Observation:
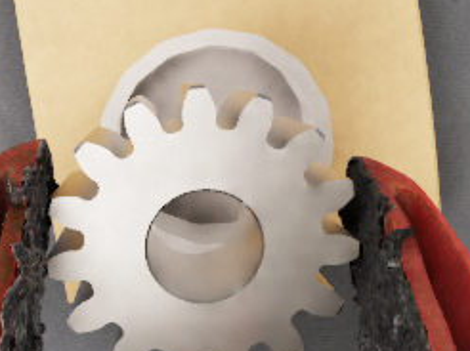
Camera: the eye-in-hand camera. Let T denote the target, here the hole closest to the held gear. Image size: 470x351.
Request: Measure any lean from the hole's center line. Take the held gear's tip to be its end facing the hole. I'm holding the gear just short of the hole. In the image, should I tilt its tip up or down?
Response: Up
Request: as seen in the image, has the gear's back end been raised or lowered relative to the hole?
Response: it's been raised.
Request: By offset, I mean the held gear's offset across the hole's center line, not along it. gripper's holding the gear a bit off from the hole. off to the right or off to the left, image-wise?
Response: to the left
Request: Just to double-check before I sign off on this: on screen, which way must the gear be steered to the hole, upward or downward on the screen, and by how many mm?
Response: Upward, 3.8 mm
